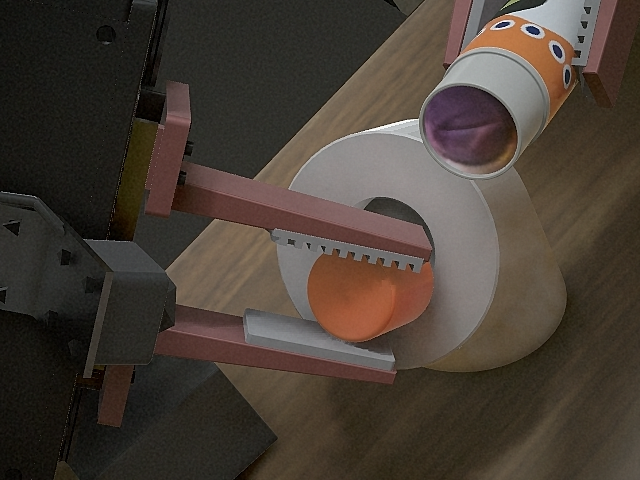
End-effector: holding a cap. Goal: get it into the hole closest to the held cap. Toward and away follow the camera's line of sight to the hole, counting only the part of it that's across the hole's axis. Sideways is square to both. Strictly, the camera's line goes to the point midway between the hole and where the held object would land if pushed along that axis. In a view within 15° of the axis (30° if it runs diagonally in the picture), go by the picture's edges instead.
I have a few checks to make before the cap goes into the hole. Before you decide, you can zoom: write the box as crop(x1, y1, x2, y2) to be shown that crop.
crop(250, 80, 550, 380)
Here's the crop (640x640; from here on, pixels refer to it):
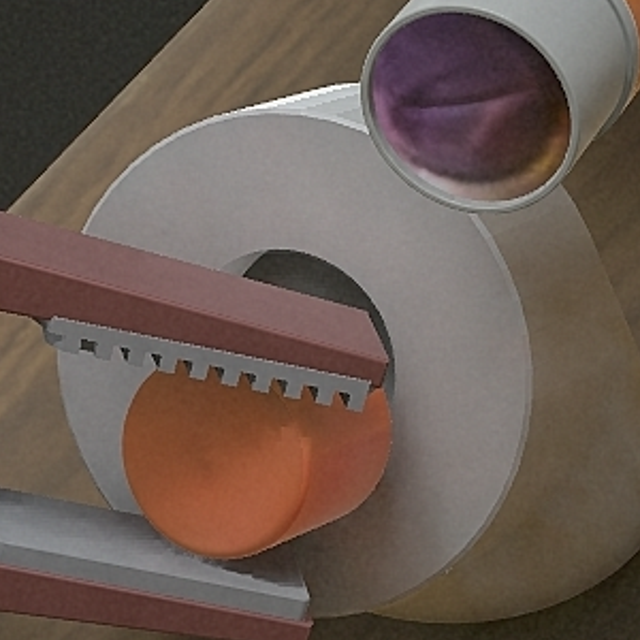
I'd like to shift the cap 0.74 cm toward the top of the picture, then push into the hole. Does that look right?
No. Tilt the cap's back end 3° to the near side, pivoting on its leading end. Then make that move, and push it straight in.
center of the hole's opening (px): (285, 366)
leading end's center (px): (297, 422)
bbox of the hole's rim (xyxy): [178, 249, 395, 482]
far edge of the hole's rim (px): (189, 410)
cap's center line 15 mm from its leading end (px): (245, 443)
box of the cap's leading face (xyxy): [206, 320, 391, 523]
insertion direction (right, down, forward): [0.43, -0.17, 0.88]
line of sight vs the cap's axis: 29°
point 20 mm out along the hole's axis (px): (222, 394)
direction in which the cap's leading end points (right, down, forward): [0.48, -0.16, 0.86]
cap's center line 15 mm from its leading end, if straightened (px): (251, 444)
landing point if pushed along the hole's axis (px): (311, 416)
